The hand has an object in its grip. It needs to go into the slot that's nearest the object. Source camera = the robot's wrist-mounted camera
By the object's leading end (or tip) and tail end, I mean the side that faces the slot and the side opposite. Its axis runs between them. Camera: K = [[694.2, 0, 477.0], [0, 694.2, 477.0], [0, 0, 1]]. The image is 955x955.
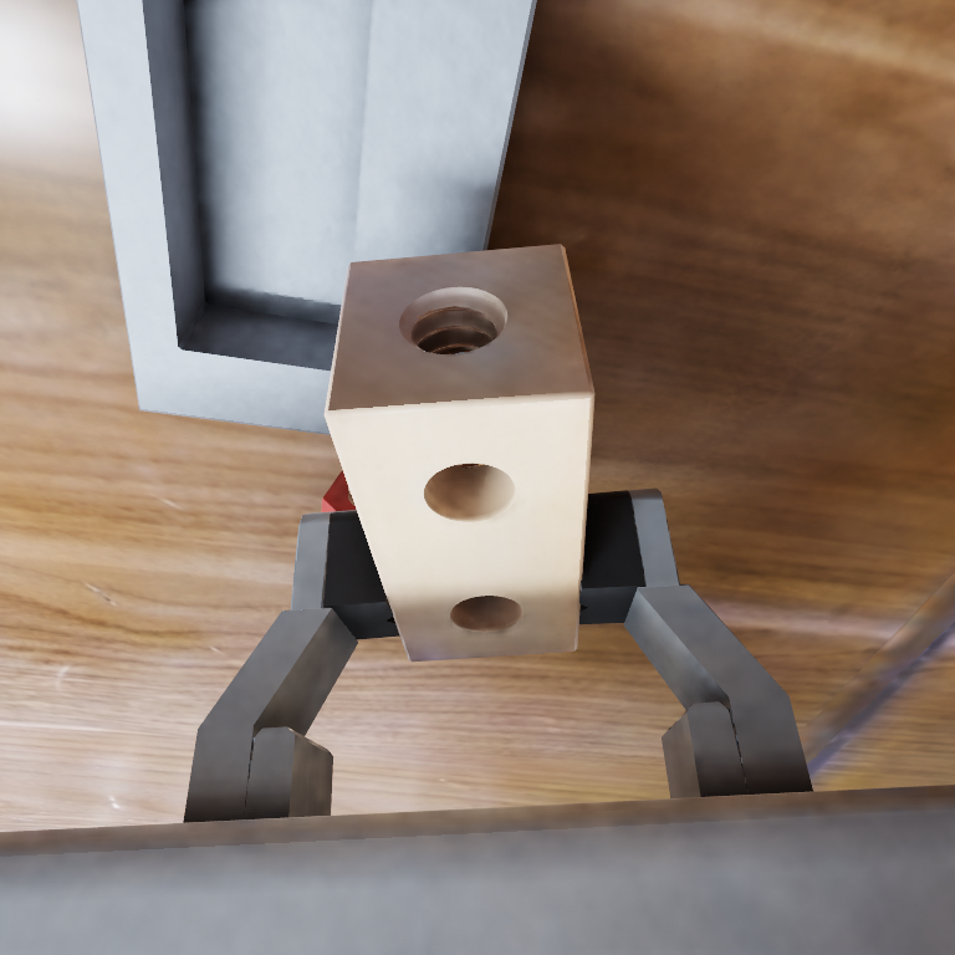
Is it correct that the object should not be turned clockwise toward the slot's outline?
No
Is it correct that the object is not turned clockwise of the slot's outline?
Yes
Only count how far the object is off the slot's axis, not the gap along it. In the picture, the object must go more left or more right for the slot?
More left
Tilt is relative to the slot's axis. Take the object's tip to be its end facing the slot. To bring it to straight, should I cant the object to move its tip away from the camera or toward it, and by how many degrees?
Tip away from the camera, 9°
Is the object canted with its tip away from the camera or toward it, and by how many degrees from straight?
Tip toward the camera, 9°
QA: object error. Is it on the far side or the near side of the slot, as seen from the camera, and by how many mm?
Far side, 21 mm
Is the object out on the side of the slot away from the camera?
Yes
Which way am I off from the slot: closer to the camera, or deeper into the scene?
Deeper into the scene.
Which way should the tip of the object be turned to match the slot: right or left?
Right
